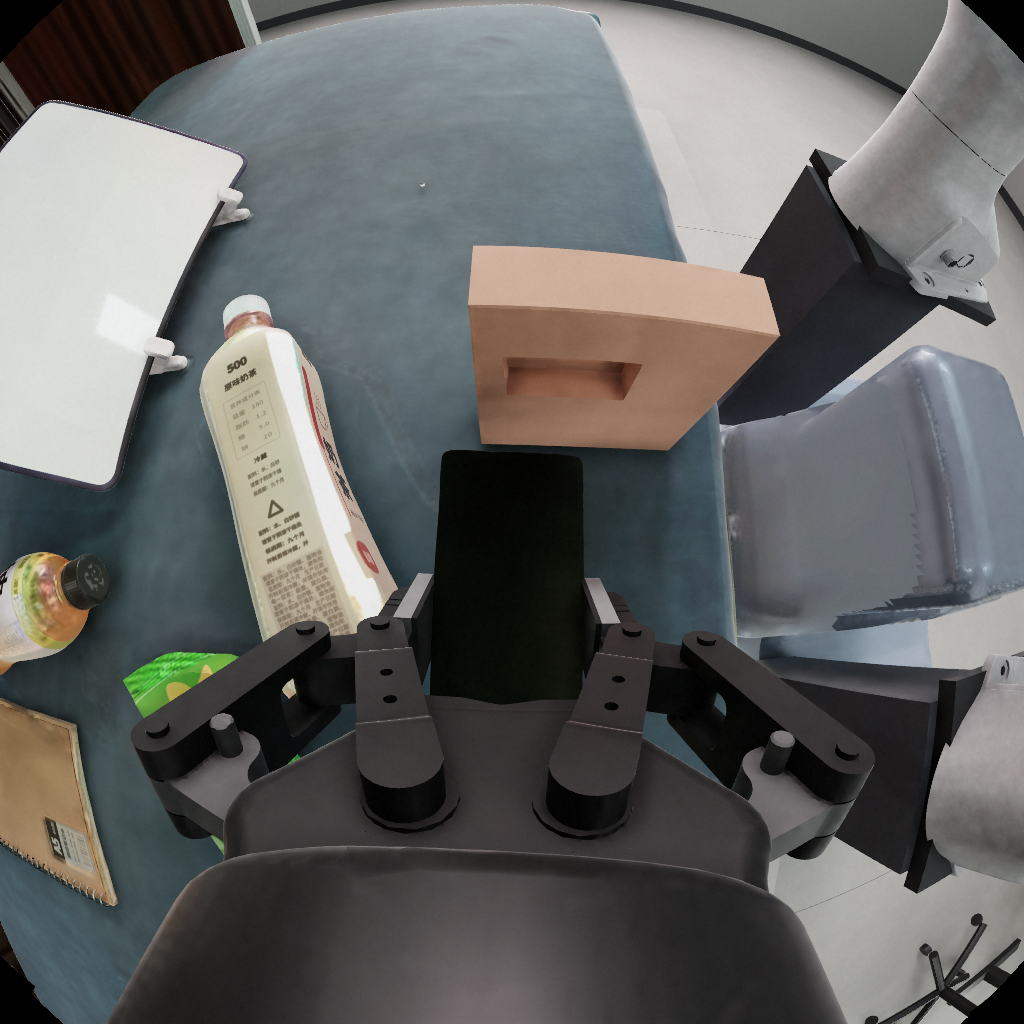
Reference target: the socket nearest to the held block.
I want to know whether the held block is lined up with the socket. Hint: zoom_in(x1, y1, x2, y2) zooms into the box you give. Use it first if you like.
zoom_in(280, 280, 850, 850)
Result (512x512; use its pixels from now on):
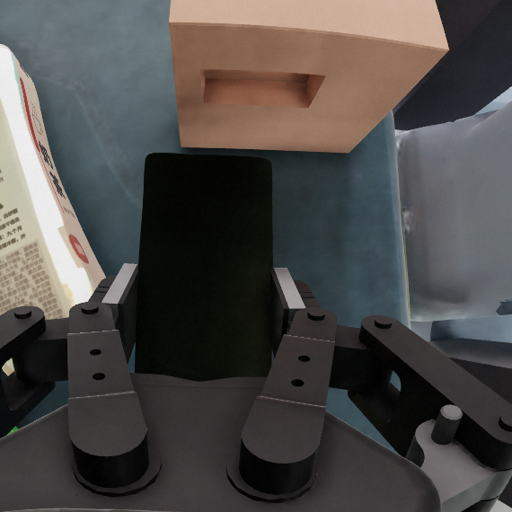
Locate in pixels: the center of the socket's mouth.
(259, 89)
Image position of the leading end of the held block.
(206, 166)
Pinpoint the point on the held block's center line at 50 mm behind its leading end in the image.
(203, 290)
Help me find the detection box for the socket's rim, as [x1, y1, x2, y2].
[199, 68, 326, 108]
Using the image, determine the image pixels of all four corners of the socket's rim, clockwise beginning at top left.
(200, 68), (326, 75), (308, 108), (199, 103)
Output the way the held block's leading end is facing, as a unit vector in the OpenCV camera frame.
[0.03, -0.97, 0.25]
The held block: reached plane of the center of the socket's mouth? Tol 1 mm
No
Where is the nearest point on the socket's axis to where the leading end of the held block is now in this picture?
(261, 162)
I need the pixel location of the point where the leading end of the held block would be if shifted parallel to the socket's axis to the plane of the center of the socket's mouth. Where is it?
(208, 94)
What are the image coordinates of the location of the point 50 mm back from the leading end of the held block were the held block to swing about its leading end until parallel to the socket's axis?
(204, 290)
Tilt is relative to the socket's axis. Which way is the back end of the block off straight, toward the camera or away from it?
Toward the camera, by 2°.
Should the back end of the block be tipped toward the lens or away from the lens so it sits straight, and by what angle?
Away from the lens, 2°
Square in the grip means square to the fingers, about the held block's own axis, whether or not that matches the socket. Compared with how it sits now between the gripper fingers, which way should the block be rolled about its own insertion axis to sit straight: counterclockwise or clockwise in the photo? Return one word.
counterclockwise
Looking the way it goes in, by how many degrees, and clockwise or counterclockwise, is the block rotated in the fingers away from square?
It's rotated 5° clockwise away from square.
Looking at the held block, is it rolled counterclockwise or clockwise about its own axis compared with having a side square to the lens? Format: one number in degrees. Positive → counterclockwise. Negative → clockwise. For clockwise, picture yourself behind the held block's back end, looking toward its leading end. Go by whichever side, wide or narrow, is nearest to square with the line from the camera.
-4
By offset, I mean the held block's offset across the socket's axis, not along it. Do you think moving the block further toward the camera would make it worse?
No
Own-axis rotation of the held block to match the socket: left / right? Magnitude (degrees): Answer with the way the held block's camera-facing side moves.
Left, 3°
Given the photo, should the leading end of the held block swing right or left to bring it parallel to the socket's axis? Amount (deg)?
0°
